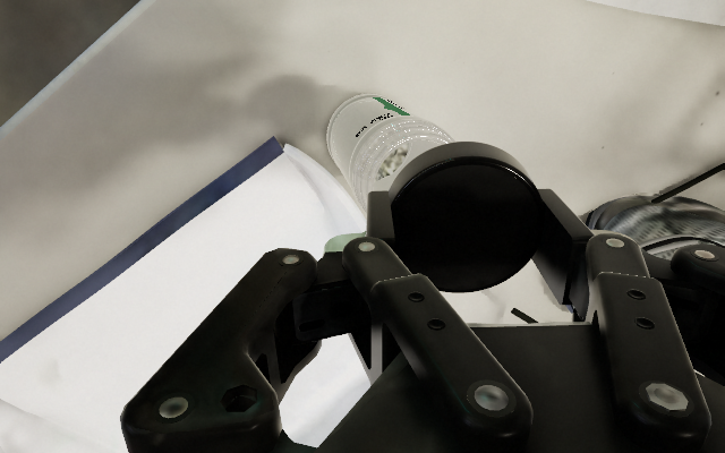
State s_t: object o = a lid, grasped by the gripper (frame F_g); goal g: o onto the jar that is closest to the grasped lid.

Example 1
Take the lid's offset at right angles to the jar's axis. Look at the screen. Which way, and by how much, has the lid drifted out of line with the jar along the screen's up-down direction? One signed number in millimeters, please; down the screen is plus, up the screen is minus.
-1.2 mm
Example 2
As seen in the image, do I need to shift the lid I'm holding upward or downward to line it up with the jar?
downward
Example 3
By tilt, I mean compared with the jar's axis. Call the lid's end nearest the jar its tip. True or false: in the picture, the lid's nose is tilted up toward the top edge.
True
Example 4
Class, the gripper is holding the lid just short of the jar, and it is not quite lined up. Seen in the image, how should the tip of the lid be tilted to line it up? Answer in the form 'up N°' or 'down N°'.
down 8°
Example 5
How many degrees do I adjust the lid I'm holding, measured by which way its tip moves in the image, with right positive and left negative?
-13°
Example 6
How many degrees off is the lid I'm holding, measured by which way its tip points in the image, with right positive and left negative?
13°
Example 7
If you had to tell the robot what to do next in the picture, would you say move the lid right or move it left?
I'd say move it left.
